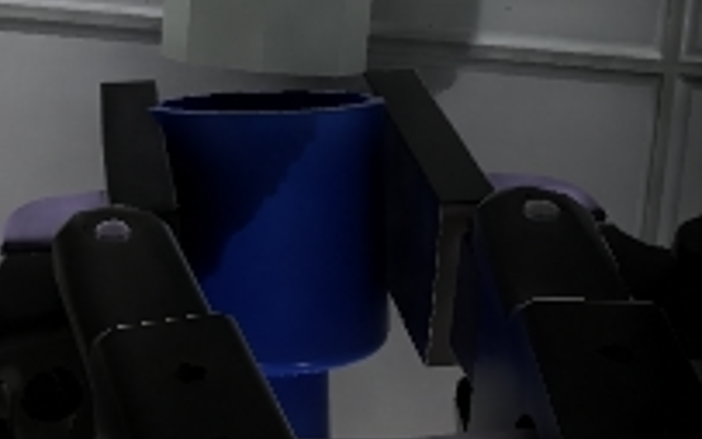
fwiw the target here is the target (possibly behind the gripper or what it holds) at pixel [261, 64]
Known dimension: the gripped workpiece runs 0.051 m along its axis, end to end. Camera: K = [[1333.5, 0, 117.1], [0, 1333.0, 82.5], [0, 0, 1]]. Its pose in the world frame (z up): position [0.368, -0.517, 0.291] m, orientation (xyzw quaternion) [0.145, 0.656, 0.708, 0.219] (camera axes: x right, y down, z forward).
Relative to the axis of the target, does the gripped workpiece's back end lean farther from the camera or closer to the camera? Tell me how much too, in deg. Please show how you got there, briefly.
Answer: Leading end at (264, 100)
30 mm back along its center line: (271, 334)
If it were straight, that would be at (242, 332)
The difference has a component of 0.4 px closer to the camera
At about 2.15 px/mm, that's 0.4 / 2.15 = 0.2 mm
Its back end leans asin(0.2 / 30) = 0° that way
So: 0°
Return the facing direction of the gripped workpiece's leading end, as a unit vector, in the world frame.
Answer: [0.12, -0.04, -0.99]
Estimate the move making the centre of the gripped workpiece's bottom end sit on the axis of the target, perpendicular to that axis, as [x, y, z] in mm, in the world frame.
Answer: [-0.3, -2.7, 0.0]
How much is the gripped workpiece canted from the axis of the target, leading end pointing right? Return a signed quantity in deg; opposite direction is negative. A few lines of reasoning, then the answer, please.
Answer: Leading end at (264, 100)
30 mm back along its center line: (271, 334)
If it were straight, that would be at (242, 332)
The difference has a component of 29.3 px right
At about 7.89 px/mm, that's 29.3 / 7.89 = 3.7 mm
Its back end leans asin(3.7 / 30) = 7° that way, so its leading end points left
So: -7
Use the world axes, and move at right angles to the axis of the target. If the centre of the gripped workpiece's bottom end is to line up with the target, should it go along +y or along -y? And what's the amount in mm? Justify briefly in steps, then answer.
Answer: Move right ≈ -0.8 mm, along [-0.92, 0.40, 0.00]
Move farther from the camera ≈ -2.6 mm, along [0.40, 0.92, 0.00]
y: -0.8 × 0.4 + -2.6 × 0.92 = -2.7 mm
So: 2.7 mm -y
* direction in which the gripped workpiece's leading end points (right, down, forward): [-0.04, -1.00, -0.08]
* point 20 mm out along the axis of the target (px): (246, 223)
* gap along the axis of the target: 4.7 mm
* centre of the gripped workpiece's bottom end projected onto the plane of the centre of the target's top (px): (267, 63)
